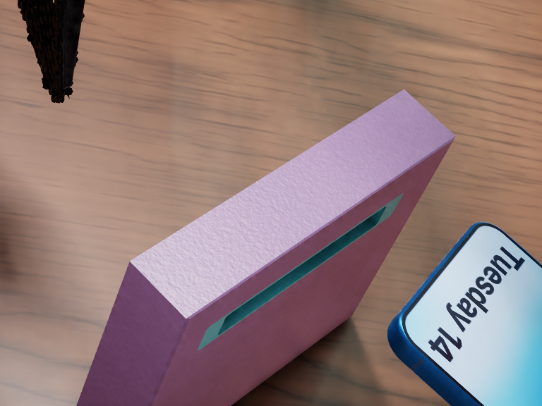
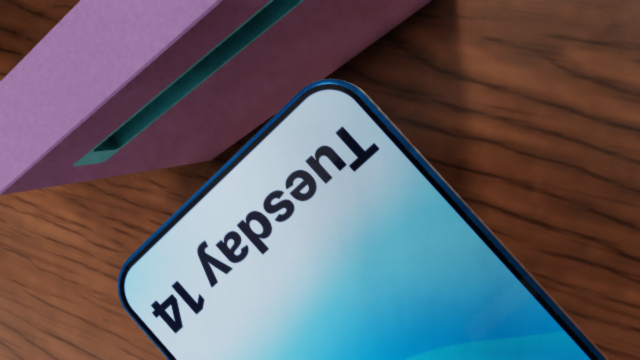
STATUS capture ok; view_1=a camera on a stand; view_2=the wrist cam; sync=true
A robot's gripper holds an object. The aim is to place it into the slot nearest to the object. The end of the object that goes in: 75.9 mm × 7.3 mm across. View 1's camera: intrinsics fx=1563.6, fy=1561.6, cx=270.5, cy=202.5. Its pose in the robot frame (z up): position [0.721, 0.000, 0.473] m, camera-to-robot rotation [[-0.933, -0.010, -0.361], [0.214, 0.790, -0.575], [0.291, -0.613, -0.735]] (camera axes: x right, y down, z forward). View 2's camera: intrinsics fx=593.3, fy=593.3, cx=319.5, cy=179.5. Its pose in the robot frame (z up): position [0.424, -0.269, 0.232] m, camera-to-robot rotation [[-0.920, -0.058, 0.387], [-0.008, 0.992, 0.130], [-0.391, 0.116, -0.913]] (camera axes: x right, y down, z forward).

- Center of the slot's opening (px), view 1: (305, 268)
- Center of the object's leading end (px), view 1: (432, 271)
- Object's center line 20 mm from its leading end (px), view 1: (480, 314)
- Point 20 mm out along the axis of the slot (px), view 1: (348, 309)
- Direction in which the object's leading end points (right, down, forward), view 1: [-0.74, -0.67, 0.07]
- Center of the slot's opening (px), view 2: (191, 79)
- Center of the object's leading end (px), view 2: (214, 175)
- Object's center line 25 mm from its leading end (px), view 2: (287, 258)
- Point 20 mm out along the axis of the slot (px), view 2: (224, 139)
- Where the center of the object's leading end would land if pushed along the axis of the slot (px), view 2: (145, 50)
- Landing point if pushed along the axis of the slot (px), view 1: (355, 198)

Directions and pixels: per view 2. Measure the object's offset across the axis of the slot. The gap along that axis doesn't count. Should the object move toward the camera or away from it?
away

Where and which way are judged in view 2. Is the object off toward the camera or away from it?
toward

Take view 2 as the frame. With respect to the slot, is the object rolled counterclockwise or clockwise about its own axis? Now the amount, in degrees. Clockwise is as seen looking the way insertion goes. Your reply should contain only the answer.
Clockwise, 11°

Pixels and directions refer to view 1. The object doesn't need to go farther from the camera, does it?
Yes, it does.
